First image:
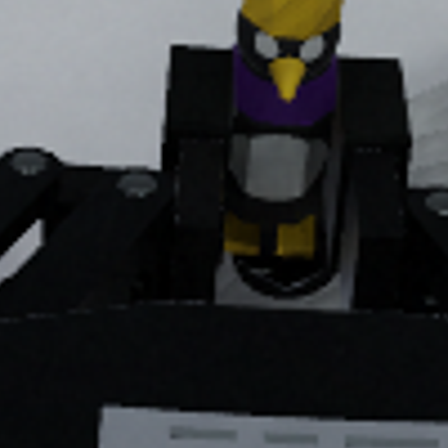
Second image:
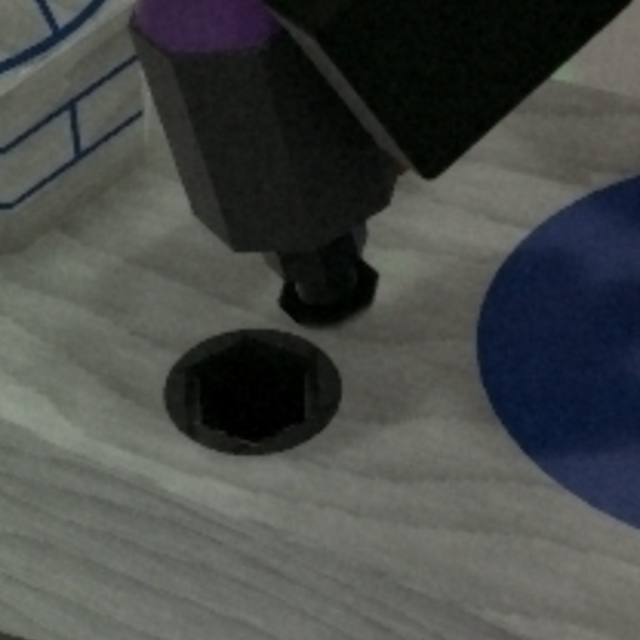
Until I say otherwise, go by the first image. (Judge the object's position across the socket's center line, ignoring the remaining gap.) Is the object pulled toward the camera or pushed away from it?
pulled

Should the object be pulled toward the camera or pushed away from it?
pushed

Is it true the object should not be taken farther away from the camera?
No

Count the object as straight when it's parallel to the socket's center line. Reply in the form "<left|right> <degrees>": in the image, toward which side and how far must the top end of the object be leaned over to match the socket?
left 7

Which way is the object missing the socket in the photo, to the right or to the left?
It's missing it to the left.

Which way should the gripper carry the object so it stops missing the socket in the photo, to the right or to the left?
It should carry it to the right.

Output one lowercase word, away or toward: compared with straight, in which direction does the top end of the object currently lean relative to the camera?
away
